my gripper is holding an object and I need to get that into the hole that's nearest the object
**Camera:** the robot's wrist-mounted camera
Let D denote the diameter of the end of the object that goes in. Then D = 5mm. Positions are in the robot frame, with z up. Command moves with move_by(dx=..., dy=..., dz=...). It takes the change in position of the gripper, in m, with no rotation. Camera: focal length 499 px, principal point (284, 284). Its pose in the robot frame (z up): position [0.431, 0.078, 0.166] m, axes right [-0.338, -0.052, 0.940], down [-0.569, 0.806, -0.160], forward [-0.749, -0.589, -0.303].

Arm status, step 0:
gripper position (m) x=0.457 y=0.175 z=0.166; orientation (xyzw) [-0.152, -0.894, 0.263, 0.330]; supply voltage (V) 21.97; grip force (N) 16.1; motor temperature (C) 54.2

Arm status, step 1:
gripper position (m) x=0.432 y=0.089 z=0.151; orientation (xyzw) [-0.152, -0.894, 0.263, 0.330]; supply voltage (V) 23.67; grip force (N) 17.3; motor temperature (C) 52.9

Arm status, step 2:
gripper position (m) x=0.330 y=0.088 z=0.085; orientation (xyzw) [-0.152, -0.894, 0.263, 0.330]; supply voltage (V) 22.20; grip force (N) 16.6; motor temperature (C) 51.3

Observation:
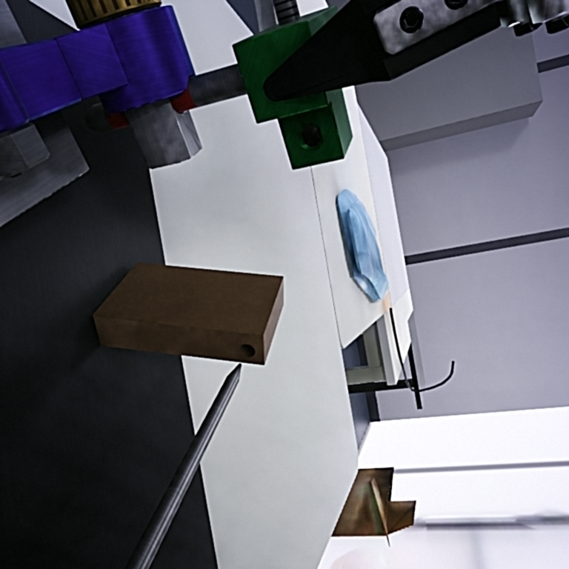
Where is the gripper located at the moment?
x=0.330 y=0.088 z=0.085

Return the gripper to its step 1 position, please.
move_by(dx=0.102, dy=0.001, dz=0.066)

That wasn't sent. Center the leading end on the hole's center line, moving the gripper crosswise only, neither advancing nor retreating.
move_by(dx=0.002, dy=-0.001, dz=0.002)
